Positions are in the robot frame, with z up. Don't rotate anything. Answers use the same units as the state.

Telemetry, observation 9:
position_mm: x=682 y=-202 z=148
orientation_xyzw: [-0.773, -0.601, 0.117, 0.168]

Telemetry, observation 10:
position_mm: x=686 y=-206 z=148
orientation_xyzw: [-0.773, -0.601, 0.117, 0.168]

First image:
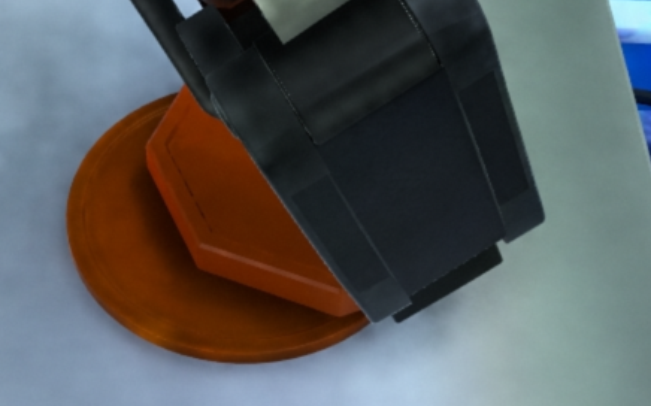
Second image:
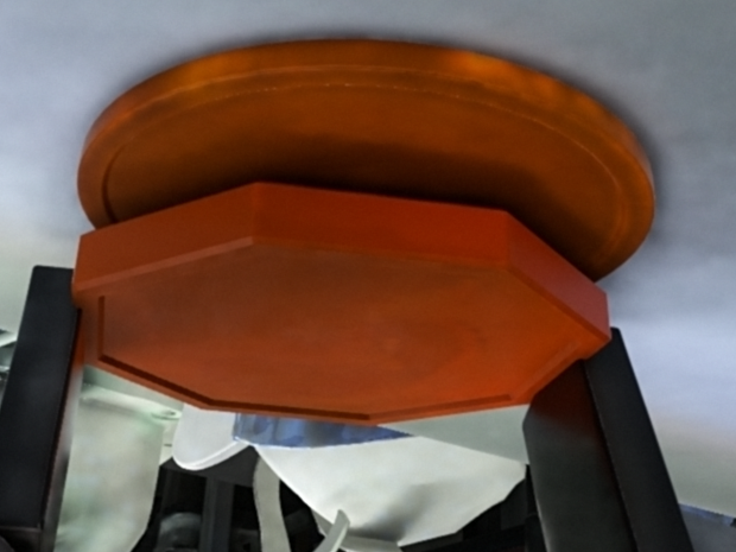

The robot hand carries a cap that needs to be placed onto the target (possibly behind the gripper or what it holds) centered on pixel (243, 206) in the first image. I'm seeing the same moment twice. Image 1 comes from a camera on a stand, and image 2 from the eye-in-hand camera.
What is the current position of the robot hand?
x=686 y=-206 z=148
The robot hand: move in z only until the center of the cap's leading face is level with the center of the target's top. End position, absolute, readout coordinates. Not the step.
x=686 y=-206 z=145
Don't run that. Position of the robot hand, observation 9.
x=682 y=-202 z=148
